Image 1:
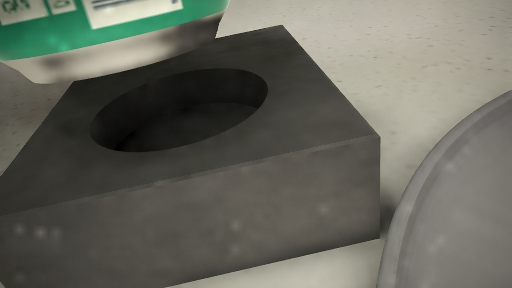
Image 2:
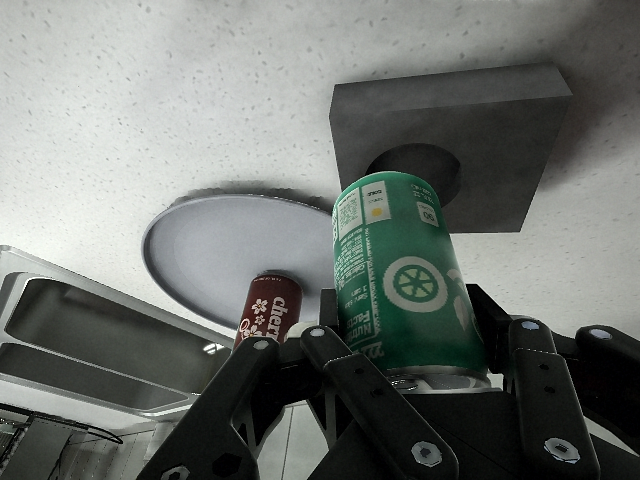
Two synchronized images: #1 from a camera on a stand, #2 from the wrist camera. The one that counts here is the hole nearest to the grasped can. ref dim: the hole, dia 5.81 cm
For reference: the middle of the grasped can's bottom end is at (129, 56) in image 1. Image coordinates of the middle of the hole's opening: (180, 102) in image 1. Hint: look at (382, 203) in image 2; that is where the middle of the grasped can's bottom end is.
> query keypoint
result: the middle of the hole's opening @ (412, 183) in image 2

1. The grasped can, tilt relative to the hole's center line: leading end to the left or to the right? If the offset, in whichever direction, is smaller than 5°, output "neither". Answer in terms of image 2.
left
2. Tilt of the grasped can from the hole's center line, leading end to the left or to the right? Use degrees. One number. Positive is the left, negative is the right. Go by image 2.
7
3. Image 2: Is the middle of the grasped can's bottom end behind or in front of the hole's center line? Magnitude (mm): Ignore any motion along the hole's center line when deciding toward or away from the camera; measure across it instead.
in front, 7 mm
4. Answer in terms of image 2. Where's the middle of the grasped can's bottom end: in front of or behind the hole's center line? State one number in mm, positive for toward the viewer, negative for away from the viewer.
7
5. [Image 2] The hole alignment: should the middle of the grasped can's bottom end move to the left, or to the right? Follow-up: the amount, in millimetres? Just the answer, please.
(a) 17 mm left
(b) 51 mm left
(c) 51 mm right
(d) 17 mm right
d
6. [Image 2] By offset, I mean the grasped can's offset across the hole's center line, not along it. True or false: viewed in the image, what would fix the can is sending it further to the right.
True
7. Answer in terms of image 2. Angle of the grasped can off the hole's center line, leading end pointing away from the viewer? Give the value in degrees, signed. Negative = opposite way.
1
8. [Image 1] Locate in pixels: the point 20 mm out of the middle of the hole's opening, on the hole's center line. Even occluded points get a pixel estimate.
(162, 42)
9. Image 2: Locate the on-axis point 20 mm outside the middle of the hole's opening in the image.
(413, 207)
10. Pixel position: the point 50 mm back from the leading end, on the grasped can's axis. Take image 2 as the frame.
(395, 276)
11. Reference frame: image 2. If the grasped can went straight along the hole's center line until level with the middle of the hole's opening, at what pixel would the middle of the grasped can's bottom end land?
(383, 176)
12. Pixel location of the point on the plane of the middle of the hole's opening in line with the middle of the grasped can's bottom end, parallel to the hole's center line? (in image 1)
(155, 131)
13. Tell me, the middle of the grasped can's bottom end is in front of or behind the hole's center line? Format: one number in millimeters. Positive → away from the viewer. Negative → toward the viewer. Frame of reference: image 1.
-15
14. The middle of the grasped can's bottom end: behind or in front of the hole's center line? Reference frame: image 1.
in front
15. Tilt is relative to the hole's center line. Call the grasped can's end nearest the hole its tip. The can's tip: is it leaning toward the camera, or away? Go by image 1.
toward
